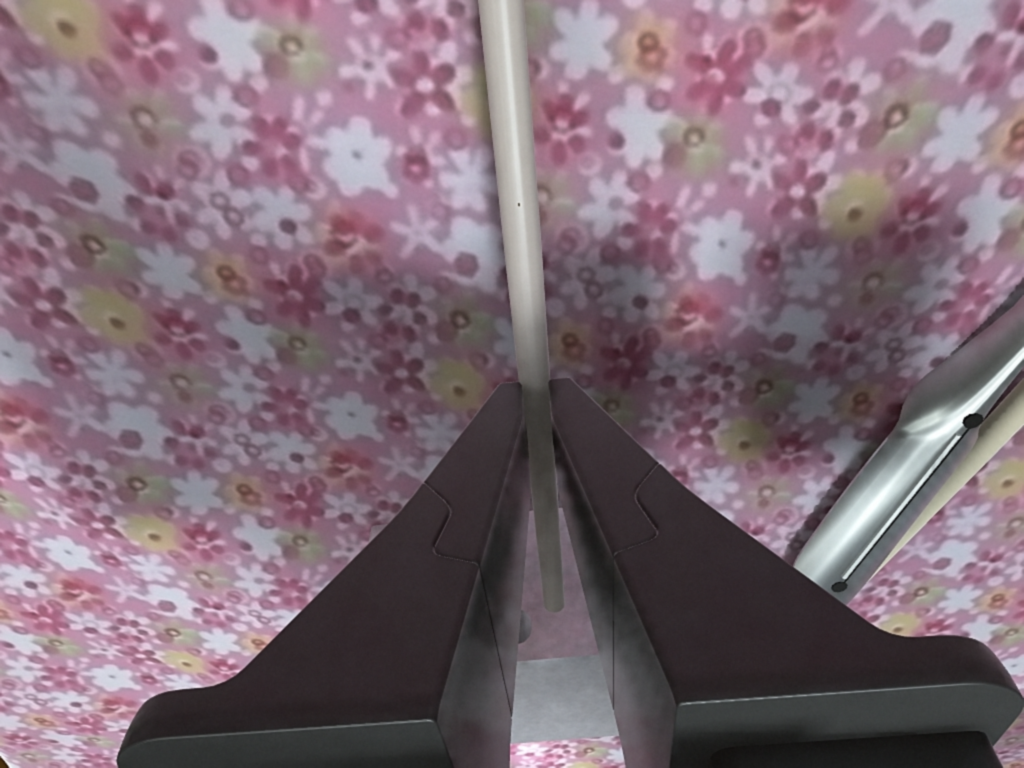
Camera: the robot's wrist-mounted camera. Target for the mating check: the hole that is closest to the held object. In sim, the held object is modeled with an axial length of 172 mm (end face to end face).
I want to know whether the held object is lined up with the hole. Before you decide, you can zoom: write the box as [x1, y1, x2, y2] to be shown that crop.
[460, 480, 710, 730]
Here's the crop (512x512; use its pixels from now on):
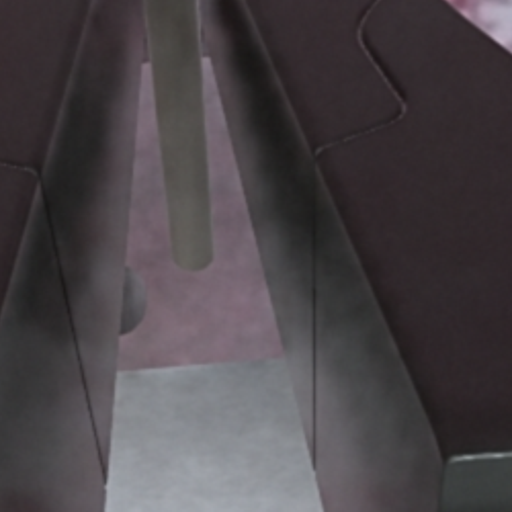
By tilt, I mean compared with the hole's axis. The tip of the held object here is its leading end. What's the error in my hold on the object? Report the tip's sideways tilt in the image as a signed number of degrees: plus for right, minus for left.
-2°
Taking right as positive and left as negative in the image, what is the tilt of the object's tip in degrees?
-2°
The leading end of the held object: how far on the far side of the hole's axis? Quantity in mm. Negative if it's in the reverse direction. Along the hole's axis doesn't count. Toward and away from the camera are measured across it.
-3.2
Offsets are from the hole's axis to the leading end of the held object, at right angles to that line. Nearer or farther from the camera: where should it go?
farther
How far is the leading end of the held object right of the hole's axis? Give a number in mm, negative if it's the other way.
9.9
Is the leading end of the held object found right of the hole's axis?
yes
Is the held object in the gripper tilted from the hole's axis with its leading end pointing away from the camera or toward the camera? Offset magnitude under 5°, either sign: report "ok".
toward
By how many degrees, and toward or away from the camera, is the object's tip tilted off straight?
9 degrees, toward the camera.
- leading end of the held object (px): (193, 258)
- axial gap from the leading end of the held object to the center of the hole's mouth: 9.5 mm
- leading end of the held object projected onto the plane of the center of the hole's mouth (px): (200, 312)
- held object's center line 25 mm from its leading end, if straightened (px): (173, 94)
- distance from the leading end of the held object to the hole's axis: 10.4 mm
